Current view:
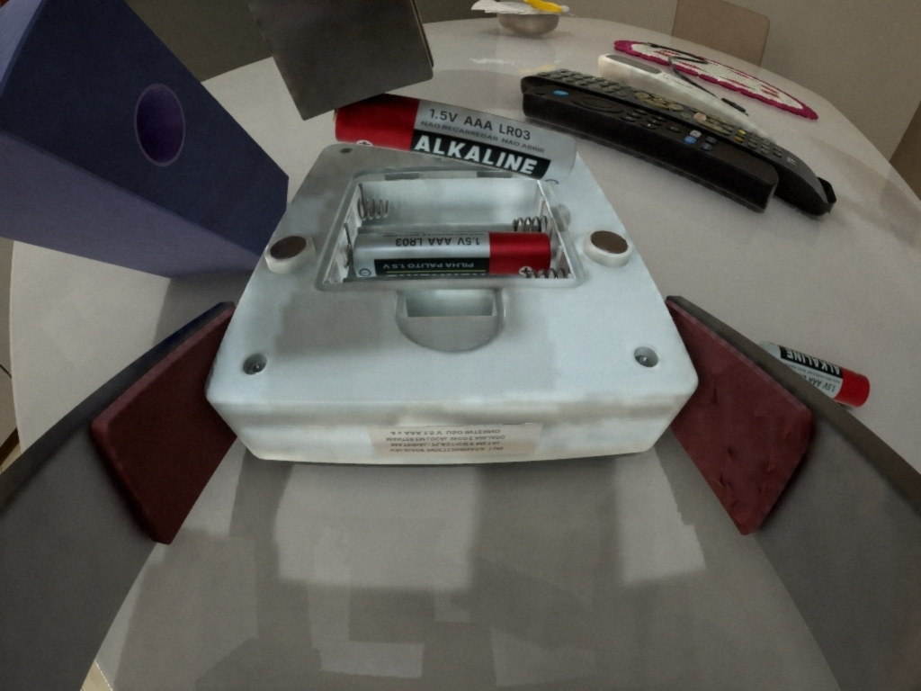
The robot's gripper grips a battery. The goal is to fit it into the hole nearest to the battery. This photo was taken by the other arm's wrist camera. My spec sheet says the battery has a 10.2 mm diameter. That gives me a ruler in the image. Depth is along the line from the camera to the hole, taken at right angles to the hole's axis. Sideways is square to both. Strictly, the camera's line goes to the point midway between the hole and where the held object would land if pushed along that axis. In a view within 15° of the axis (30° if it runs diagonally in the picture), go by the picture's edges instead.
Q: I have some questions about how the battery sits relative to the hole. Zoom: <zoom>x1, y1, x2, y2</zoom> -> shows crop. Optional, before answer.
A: <zoom>80, 0, 580, 500</zoom>
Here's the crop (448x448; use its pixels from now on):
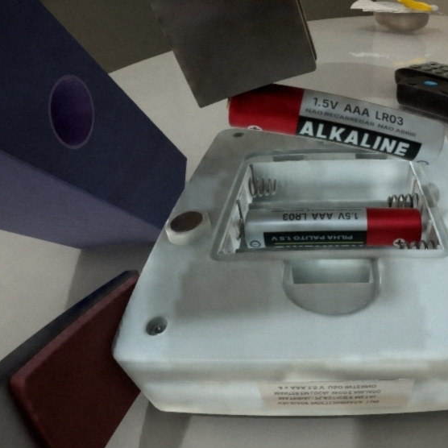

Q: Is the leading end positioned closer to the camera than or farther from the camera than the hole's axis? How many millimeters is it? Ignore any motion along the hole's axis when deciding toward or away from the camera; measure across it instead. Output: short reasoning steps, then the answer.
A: Leading end at (228, 102), hole at (72, 111)
Gap along the axis ≈ 32.9 mm
Pushed straight in, it lands at (93, 128)
Its miss has a component of 17.5 px farther from the camera
Scale that way ≈ 2.6 px/mm
Offset = 17.5 / 2.6 = 6.7 mm
Answer: farther, 6.7 mm

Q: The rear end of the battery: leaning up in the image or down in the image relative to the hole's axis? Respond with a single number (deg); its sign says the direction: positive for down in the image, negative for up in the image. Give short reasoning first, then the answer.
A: Leading end at (228, 102)
30 mm back along its center line: (373, 127)
If it were straight, that would be at (379, 96)
The difference has a component of 32.5 px down in the image
At about 4.72 px/mm, that's 32.5 / 4.72 = 6.9 mm
Its rear end leans asin(6.9 / 30) = 13° that way, so its leading end points up in the image
Answer: 13

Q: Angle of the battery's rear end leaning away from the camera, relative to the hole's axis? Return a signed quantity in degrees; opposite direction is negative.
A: 4
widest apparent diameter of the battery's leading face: 48 px
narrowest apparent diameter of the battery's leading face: 9 px
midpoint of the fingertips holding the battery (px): (258, 75)
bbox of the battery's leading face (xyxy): [222, 78, 234, 126]
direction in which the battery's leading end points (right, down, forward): [-0.97, -0.13, -0.21]
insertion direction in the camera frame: [-1.00, 0.02, -0.03]
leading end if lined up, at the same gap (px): (217, 78)
